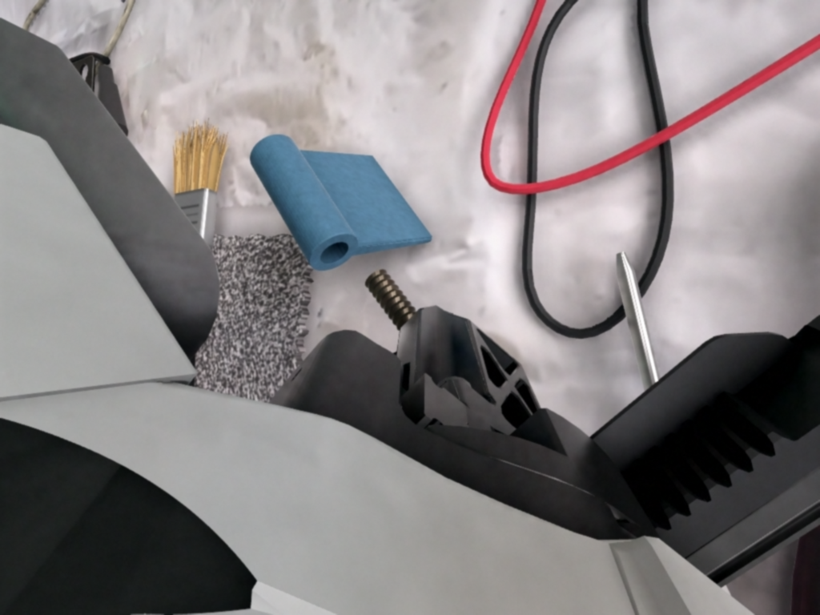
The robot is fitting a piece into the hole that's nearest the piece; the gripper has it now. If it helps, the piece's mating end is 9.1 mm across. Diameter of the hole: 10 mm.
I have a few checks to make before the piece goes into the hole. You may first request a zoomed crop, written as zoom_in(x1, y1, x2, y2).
zoom_in(290, 200, 450, 360)
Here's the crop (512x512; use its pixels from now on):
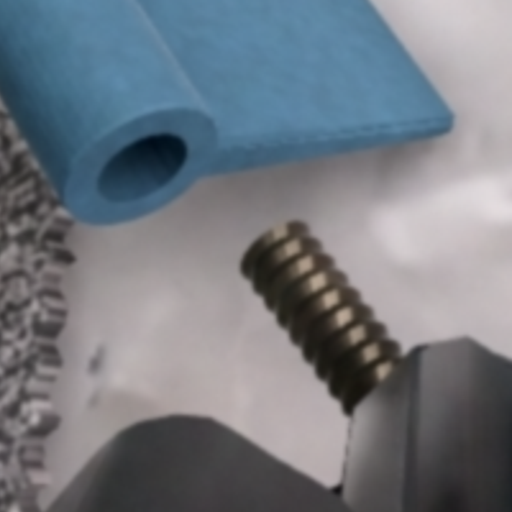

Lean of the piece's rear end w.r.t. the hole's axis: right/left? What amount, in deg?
Right, 3 degrees

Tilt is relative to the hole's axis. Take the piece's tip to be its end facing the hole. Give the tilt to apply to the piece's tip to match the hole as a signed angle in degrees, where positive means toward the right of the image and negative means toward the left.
+3°

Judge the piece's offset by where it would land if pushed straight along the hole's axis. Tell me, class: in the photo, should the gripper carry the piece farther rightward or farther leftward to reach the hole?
It should carry it farther leftward.

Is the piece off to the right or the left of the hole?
It's off to the right.

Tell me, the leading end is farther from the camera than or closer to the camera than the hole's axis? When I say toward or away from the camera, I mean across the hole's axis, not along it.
Farther

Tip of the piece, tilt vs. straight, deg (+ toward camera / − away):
-5°

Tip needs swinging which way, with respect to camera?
Toward the camera.
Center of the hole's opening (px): (142,168)
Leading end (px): (276,251)
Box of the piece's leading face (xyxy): [240, 220, 311, 281]
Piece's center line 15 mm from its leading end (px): (357,359)
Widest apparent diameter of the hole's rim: 100 px
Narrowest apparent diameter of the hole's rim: 53 px
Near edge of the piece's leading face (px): (264,232)
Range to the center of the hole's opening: 14.7 cm
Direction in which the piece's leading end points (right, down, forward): [-0.55, -0.72, 0.43]
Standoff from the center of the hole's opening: 13.5 mm
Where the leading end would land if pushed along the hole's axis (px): (212,153)
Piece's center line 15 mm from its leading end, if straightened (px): (352,369)
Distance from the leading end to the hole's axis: 8.2 mm
